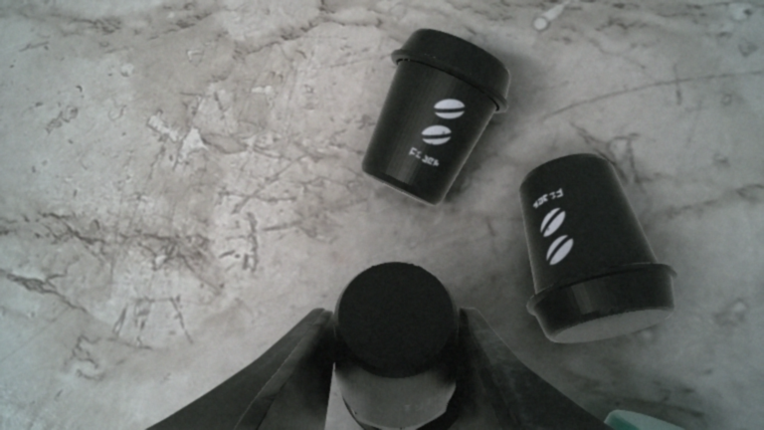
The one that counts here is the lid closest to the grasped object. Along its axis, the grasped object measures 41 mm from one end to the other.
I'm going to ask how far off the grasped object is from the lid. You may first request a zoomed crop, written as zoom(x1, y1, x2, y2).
zoom(280, 190, 520, 430)
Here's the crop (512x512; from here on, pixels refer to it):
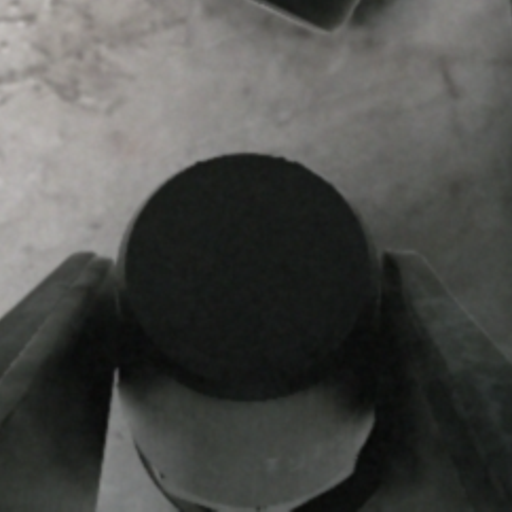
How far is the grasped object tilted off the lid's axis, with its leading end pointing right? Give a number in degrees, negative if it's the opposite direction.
-9.4
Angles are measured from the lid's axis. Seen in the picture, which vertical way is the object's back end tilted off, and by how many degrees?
Up, 17.8°
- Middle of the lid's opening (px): [263, 391]
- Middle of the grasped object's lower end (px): [249, 391]
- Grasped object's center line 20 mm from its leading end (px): [248, 335]
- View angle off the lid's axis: 9.6°
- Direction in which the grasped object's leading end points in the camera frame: [0.03, 0.53, 0.85]
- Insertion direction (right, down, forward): [0.20, 0.24, 0.95]
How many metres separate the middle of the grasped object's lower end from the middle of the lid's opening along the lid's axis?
Unclear from nearly end-on: probably 0.0000 to 0.0180 m. A side view would help.
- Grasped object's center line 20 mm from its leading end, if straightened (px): [216, 393]
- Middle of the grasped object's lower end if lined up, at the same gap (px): [254, 392]
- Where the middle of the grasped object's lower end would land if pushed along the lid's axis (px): [258, 391]
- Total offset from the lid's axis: 0.0006 m
